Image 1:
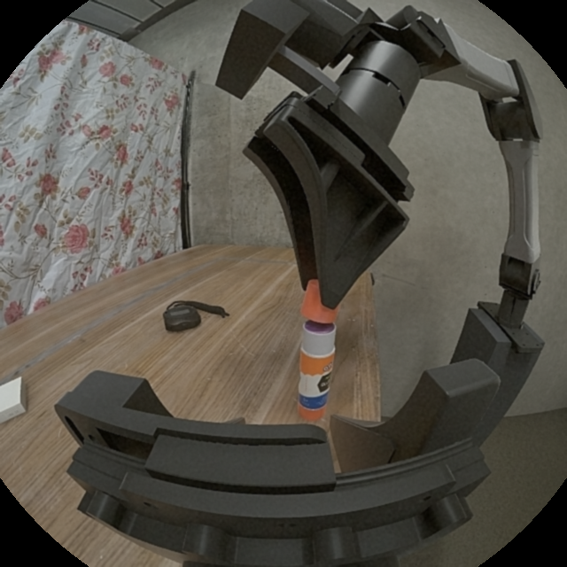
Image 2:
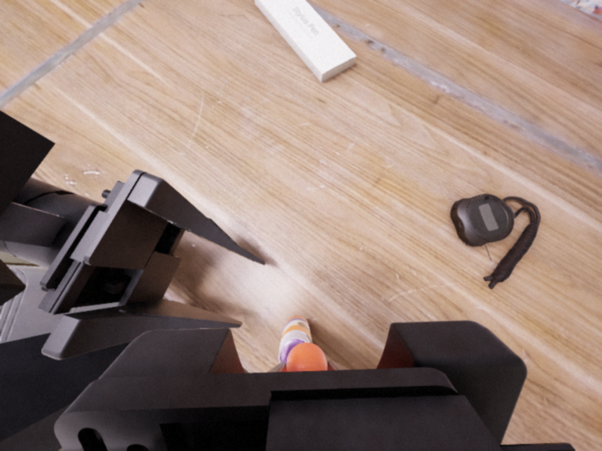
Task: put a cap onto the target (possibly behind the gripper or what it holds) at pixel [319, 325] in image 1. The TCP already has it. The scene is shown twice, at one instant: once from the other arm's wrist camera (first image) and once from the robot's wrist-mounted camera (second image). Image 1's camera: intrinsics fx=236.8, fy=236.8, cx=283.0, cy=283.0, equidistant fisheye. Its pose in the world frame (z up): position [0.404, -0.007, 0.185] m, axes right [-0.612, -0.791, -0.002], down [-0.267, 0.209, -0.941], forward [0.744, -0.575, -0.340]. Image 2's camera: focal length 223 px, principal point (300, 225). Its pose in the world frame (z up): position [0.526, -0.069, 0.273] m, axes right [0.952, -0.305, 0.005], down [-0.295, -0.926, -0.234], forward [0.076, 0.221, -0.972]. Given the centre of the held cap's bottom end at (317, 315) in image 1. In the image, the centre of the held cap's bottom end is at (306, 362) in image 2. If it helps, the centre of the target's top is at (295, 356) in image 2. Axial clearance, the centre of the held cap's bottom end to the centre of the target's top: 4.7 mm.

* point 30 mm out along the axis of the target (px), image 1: (322, 287)
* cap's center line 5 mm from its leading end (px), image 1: (319, 309)
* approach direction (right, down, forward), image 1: [0.00, 0.94, 0.34]
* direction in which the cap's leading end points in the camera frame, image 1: [-0.21, 0.94, 0.26]
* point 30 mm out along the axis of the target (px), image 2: (294, 373)
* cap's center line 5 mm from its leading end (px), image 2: (306, 366)
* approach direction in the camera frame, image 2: [-0.01, 0.23, 0.97]
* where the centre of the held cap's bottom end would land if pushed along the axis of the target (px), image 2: (306, 359)
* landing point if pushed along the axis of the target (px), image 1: (317, 320)

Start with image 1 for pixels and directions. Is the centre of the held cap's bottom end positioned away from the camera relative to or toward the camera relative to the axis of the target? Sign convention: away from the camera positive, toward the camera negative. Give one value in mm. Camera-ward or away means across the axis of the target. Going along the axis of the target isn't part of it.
+7.5

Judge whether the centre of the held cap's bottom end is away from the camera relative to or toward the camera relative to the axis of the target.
away

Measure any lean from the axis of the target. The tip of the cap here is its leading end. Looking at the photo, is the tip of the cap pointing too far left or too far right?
It's pointing too far left.

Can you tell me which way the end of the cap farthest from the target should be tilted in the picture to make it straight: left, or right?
Left

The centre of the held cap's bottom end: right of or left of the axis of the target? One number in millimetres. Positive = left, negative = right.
+1.9

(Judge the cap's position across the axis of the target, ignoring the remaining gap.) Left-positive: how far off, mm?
1.9 mm

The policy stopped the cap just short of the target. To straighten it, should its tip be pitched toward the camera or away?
Its tip should be pitched away from the camera.

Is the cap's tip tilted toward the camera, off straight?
Yes.
